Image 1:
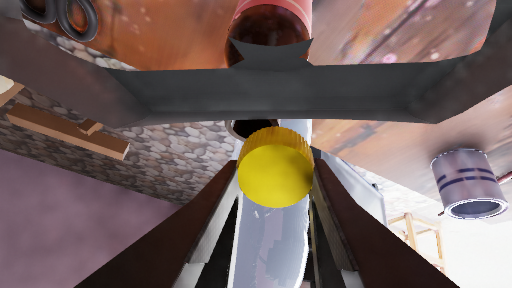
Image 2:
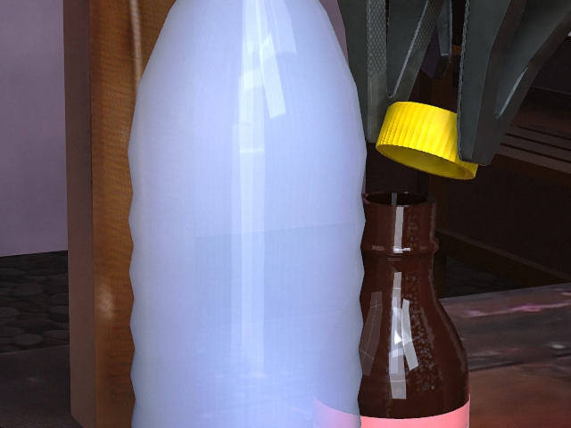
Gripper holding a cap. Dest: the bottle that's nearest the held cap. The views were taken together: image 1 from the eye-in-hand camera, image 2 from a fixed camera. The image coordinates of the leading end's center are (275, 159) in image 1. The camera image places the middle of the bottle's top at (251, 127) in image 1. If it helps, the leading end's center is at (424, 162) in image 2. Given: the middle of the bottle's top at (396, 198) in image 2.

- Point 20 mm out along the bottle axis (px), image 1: (244, 164)
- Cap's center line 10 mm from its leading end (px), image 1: (275, 172)
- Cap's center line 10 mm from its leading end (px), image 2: (434, 131)
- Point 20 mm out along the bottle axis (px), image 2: (397, 135)
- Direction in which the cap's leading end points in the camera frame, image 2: [-0.30, 0.94, -0.13]
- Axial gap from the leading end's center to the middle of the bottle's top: 13.5 mm
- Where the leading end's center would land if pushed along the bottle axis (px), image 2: (423, 205)
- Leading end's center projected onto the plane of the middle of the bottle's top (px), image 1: (278, 135)
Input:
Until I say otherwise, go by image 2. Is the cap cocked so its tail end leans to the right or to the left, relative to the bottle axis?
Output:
Right
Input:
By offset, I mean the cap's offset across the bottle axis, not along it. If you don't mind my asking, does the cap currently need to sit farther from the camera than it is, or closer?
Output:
farther
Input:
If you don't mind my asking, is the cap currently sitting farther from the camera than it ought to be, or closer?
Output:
closer
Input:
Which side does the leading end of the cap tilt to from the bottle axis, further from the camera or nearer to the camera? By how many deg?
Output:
Nearer, 21 deg
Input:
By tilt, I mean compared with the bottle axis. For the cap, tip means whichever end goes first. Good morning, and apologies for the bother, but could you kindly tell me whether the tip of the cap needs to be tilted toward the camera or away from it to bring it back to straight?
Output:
Away
